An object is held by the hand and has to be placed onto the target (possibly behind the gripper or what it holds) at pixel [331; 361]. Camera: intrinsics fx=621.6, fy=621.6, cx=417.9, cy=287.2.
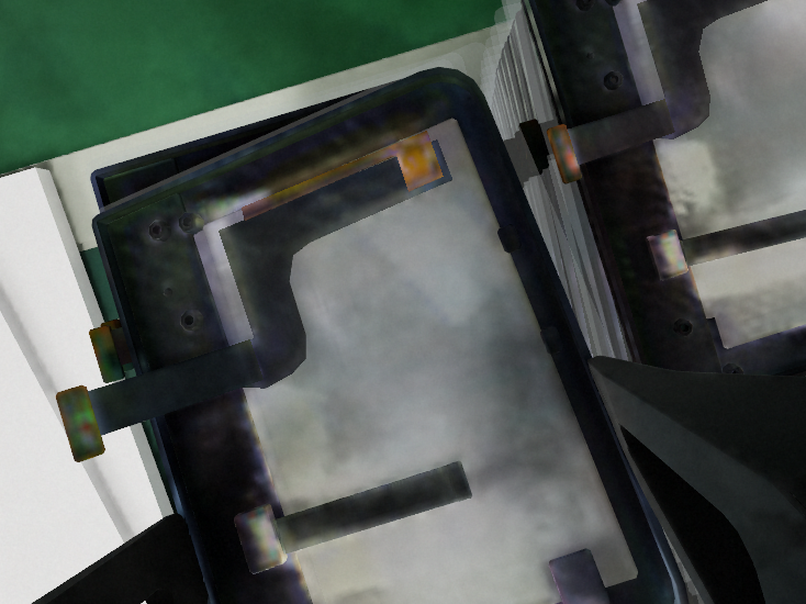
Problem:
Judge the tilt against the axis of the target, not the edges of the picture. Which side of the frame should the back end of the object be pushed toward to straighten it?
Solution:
Right
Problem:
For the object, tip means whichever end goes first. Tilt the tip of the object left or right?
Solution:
Left
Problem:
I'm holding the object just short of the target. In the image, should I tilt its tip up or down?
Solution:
Up
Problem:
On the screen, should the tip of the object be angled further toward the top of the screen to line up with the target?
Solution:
Yes
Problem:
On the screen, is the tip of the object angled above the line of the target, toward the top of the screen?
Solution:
No
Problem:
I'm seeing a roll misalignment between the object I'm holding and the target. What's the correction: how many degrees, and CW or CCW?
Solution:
6° CW
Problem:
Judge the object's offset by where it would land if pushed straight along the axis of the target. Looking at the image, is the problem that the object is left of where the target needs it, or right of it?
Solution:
It's right of it.
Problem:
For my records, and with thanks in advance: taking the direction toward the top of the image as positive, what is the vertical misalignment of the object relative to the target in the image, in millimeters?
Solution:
-5.5 mm
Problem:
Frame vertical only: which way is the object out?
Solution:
Toward the bottom
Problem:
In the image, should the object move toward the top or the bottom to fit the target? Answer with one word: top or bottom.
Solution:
top
